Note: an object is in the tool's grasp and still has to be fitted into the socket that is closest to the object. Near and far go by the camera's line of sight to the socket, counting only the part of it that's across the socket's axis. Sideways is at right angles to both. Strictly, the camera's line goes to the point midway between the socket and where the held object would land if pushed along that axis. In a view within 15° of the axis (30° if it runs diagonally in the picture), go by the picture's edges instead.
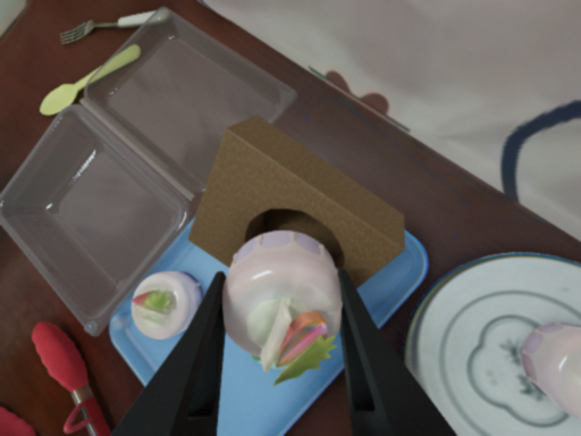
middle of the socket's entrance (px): (291, 254)
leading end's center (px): (283, 277)
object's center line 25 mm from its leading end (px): (282, 305)
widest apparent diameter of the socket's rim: 106 px
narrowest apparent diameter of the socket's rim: 76 px
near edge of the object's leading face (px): (302, 232)
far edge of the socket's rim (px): (275, 284)
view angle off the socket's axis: 44°
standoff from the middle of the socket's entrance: 14 mm
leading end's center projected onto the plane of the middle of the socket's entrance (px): (290, 263)
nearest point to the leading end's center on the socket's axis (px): (283, 268)
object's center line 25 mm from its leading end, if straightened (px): (267, 308)
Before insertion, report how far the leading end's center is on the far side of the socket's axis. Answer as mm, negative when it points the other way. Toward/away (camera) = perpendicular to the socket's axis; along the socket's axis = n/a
7
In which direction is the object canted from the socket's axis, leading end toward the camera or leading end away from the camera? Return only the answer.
away
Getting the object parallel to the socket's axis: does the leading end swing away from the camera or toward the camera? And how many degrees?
16° toward
